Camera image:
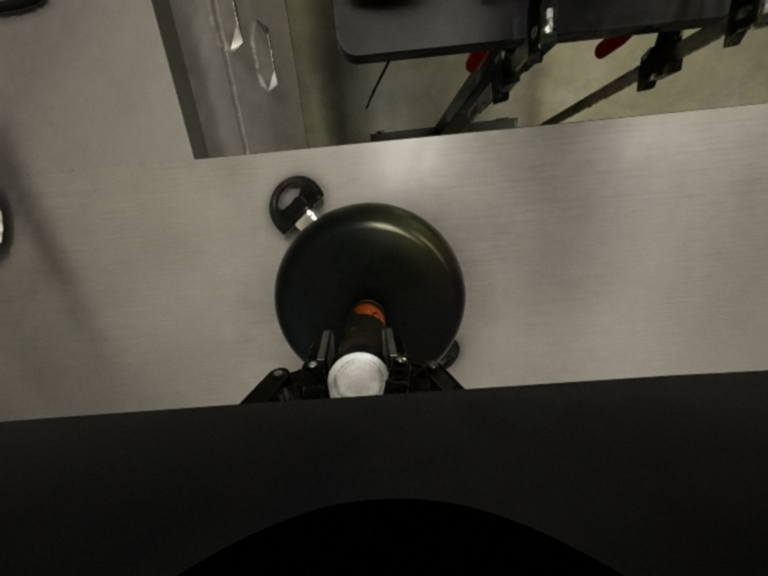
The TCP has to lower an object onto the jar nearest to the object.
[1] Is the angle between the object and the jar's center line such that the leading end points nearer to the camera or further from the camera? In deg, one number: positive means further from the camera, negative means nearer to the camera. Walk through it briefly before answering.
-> If it were straight, the object would be seen about 35° from end-on
It's seen about 30° from end-on
Its tail end leans 35 - 30 = 5° nearer to the camera, so its leading end points further from the camera
Answer: 5
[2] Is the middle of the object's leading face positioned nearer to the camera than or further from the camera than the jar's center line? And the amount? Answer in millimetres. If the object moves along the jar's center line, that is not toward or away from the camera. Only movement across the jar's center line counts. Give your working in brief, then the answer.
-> Leading end at [358, 371], jar at [361, 359]
Gap along the axis ≈ 31.5 mm
Pushed straight on, it lands at [361, 347]
Its miss has a component of 11.0 px nearer to the camera
Scale that way ≈ 1.08 px/mm
Offset = 11.0 / 1.08 = 10.2 mm
Answer: 10.2 mm nearer
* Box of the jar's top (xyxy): [337, 337, 385, 379]
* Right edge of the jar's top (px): [386, 361]
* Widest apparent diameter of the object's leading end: 58 px
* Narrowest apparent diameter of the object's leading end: 52 px
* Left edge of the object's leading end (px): [329, 369]
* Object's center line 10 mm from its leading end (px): [358, 379]
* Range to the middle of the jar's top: 22.6 cm
